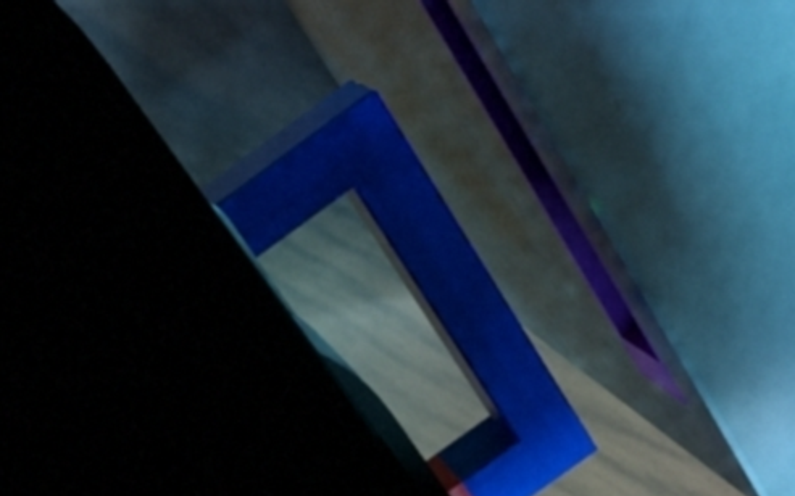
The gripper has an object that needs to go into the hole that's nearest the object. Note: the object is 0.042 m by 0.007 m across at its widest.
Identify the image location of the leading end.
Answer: [480, 271]
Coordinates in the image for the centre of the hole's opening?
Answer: [533, 168]
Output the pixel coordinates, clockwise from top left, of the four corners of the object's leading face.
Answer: [351, 77], [375, 88], [598, 450], [566, 423]
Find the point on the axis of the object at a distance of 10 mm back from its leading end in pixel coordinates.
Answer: [391, 335]
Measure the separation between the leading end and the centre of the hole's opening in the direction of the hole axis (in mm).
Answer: 8.6
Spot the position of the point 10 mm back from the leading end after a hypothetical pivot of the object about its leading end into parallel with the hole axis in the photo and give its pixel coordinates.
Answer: [390, 335]
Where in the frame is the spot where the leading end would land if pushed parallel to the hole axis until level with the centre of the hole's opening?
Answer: [558, 216]
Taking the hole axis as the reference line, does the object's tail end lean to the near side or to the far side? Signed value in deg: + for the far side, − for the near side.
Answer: -1
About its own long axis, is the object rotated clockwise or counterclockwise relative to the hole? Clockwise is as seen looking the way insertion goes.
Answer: Clockwise
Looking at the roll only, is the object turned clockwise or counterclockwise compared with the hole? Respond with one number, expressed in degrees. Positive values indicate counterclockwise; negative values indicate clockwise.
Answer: -2
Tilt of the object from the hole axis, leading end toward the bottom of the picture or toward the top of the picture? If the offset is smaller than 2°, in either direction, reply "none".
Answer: none
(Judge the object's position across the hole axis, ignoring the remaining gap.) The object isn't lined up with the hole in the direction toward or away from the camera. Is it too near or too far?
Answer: Too far
